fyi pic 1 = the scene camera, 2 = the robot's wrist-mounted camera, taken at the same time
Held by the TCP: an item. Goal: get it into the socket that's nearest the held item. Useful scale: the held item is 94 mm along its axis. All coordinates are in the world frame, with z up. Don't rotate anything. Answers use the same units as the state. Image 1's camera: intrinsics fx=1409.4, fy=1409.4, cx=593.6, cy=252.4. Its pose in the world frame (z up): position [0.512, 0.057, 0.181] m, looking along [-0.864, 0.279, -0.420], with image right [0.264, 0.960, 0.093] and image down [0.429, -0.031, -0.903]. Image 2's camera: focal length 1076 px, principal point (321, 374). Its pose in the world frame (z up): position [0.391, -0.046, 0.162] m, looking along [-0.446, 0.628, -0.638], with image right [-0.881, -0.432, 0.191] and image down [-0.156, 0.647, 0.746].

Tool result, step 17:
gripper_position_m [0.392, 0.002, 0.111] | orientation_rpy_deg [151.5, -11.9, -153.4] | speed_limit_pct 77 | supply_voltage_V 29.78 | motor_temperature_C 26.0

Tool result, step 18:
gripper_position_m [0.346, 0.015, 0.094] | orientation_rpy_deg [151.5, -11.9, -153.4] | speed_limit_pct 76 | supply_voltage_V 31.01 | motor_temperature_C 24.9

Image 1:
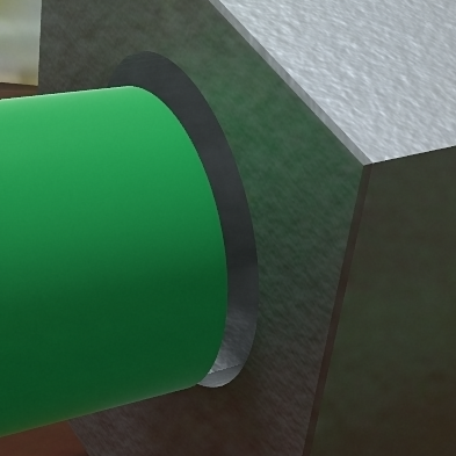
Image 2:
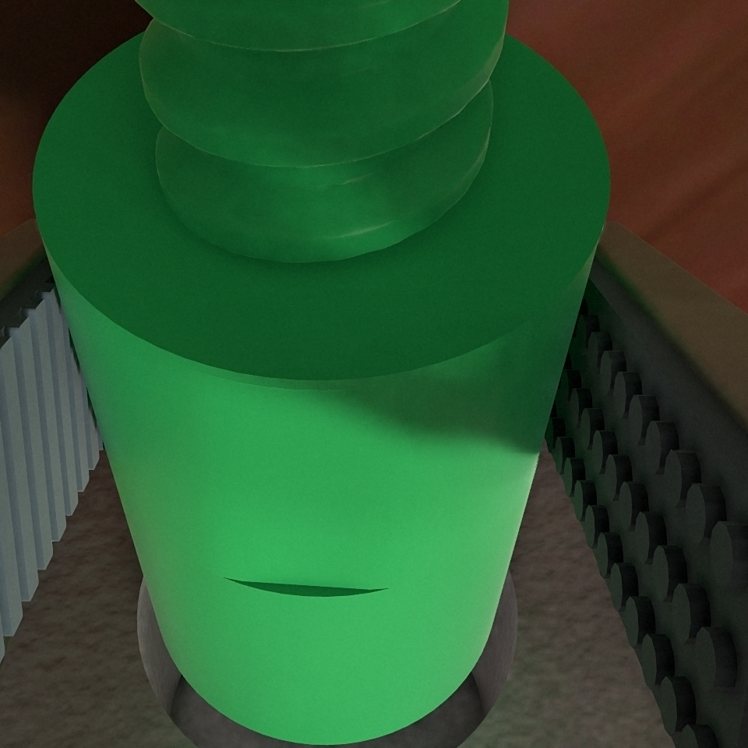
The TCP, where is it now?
[0.346, 0.015, 0.094]

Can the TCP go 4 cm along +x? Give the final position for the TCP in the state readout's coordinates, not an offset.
[0.386, 0.015, 0.094]
